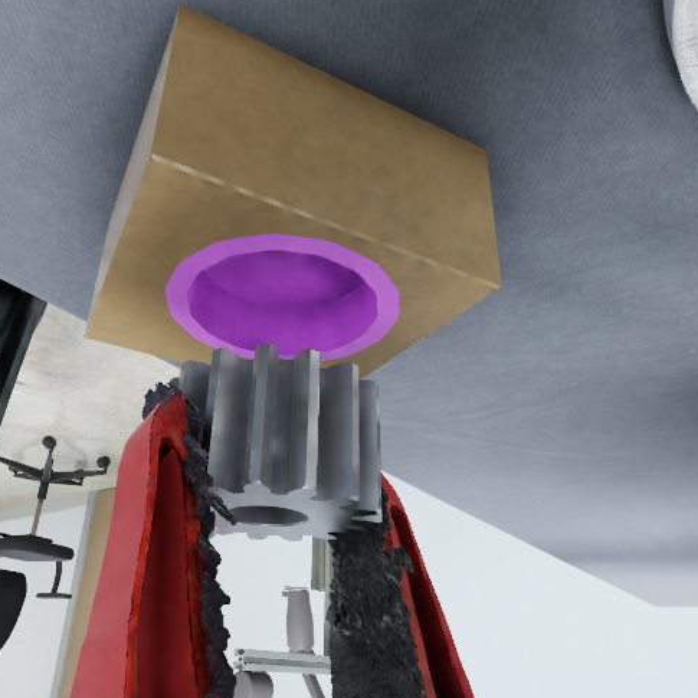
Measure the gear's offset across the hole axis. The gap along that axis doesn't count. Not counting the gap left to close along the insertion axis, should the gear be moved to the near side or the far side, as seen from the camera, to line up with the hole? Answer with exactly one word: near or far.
far
